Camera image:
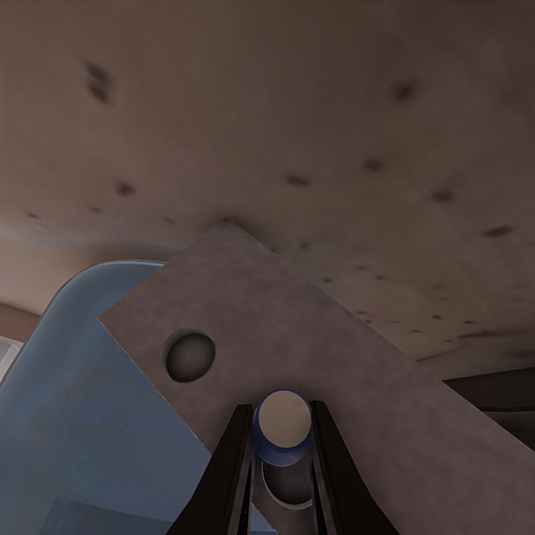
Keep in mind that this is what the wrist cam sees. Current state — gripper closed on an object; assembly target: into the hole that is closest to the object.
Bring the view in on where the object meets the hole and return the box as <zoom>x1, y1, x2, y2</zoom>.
<zoom>140, 275, 400, 535</zoom>
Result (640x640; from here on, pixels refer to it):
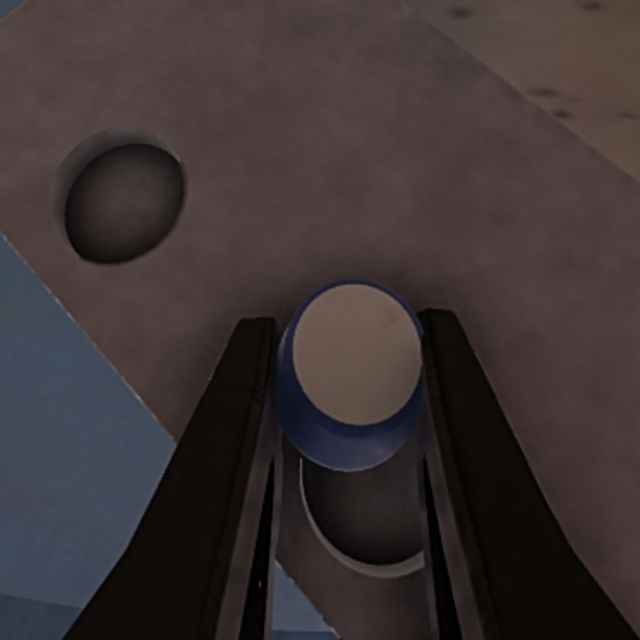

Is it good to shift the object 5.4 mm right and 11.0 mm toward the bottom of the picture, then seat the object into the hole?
No. Swing the object's rear end 3.5° left and 10.1° toward the bottom of the picture, pivoting on its leading end. Then make that move, and slide it straight in.

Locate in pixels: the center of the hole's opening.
[381, 473]

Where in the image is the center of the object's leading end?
[345, 382]

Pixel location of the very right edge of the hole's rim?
[463, 473]

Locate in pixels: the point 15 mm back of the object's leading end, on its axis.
[356, 351]

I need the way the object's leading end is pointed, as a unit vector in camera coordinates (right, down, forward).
[-0.05, 0.65, 0.76]

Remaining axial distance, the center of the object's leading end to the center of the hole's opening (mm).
Hard to tell from nearly end-on: about 12 to 25 mm. A side view would settle it.

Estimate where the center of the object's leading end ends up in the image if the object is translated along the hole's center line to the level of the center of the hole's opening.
[342, 386]
